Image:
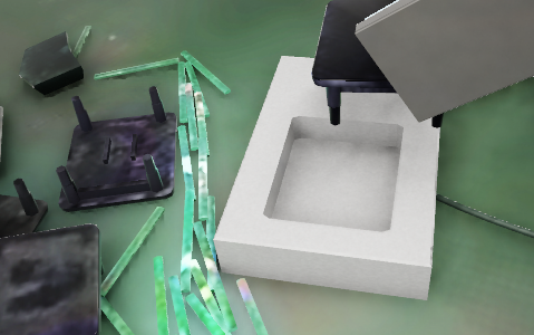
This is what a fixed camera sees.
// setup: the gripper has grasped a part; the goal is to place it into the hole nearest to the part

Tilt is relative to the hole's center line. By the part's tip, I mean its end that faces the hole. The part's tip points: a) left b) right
b
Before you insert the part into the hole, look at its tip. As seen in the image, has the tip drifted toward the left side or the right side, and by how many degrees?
The right side, 1.7 degrees
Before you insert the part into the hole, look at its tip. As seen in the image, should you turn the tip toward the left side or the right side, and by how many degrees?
The left side, 1.7 degrees
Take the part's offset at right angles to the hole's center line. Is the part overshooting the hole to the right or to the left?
right
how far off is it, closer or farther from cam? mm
farther, 12.7 mm
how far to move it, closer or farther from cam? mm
closer, 12.7 mm
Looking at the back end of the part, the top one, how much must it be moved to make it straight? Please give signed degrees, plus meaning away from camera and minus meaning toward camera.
-2.9°
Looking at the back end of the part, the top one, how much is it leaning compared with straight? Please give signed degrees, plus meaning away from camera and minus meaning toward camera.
+2.9°
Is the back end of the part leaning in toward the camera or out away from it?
away
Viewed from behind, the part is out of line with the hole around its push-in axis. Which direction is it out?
Counterclockwise
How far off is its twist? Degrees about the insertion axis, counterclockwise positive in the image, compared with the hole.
+3.0
